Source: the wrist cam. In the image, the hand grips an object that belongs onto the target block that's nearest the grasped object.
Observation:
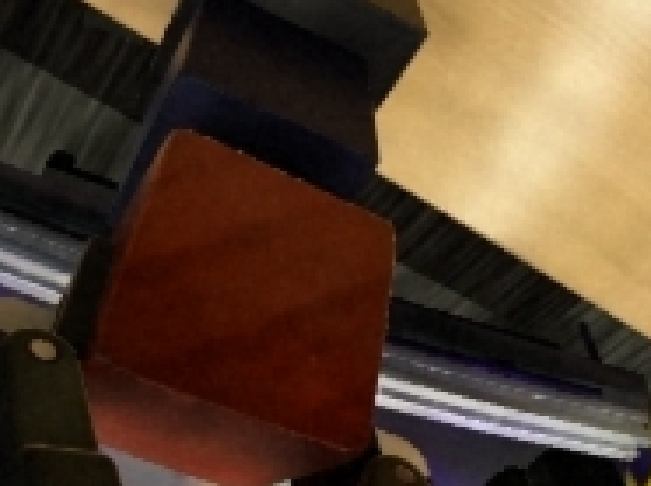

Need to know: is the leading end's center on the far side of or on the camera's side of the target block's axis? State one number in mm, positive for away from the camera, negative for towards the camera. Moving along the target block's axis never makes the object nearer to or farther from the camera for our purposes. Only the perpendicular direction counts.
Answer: 0.9

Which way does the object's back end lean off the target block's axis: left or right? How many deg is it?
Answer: 6 degrees left

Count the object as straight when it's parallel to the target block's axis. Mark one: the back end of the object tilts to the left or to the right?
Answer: left

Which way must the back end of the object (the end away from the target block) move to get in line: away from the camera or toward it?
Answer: Toward it

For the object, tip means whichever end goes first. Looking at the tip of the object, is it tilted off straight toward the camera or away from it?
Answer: Toward

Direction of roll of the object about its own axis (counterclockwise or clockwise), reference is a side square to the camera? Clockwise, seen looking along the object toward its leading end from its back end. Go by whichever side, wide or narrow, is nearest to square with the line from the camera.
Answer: clockwise

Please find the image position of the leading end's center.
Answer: (241, 231)

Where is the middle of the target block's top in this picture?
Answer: (234, 196)

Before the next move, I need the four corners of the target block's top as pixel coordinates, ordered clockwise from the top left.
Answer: (179, 70), (381, 164), (278, 296), (103, 224)

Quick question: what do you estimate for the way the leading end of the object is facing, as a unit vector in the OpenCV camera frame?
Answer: [0.22, -0.73, 0.65]

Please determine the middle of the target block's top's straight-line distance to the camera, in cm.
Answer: 16.3 cm

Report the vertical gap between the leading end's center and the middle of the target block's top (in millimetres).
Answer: 10.6

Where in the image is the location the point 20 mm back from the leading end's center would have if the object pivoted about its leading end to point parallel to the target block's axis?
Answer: (232, 297)

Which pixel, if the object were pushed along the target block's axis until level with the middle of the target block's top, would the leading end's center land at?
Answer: (245, 201)
